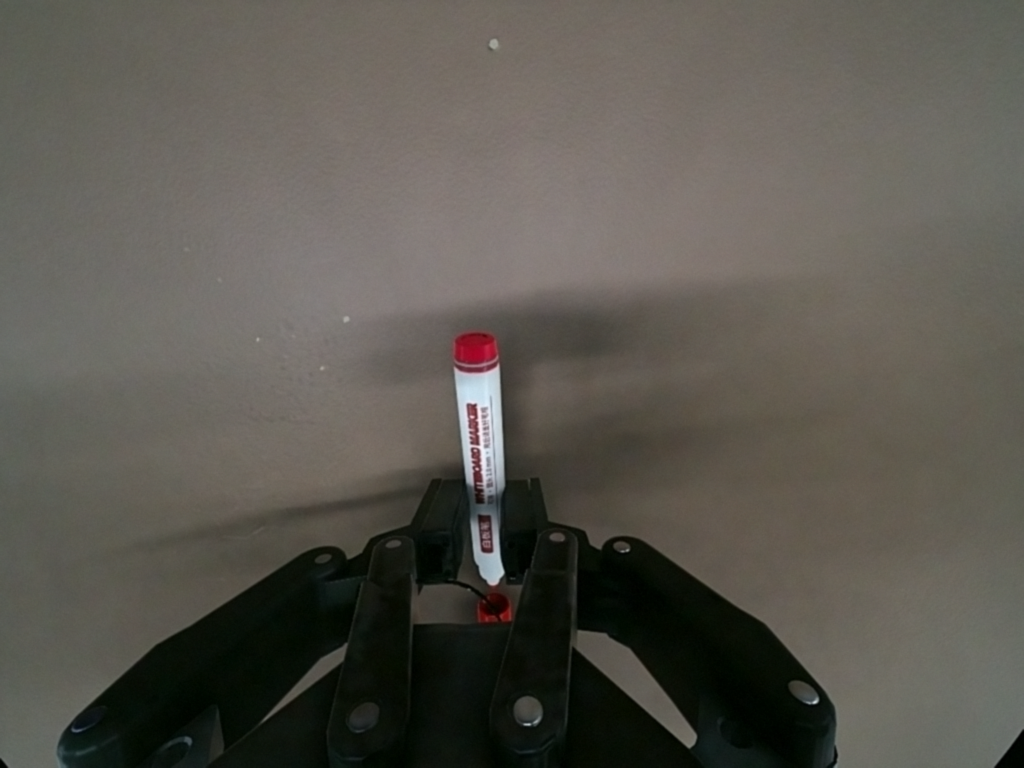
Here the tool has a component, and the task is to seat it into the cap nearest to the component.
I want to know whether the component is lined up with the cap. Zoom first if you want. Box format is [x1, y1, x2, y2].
[410, 520, 530, 640]
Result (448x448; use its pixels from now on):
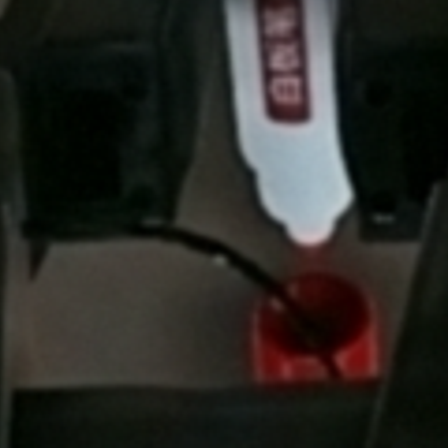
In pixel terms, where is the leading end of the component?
[312, 250]
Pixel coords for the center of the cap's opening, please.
[314, 314]
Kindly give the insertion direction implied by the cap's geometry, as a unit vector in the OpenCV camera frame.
[0.02, 0.98, 0.22]
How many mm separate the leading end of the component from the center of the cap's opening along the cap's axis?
9.1 mm
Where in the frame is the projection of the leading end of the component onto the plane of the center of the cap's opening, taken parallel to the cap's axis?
[314, 306]
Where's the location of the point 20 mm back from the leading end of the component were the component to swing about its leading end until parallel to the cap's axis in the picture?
[308, 123]
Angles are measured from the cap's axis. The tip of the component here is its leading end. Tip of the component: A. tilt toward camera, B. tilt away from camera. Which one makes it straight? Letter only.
A
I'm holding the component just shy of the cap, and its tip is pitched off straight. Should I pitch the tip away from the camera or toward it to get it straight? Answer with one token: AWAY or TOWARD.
TOWARD
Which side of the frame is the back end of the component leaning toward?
Left
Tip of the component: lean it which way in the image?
Left
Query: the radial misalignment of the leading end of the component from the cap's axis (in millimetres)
1.5 mm
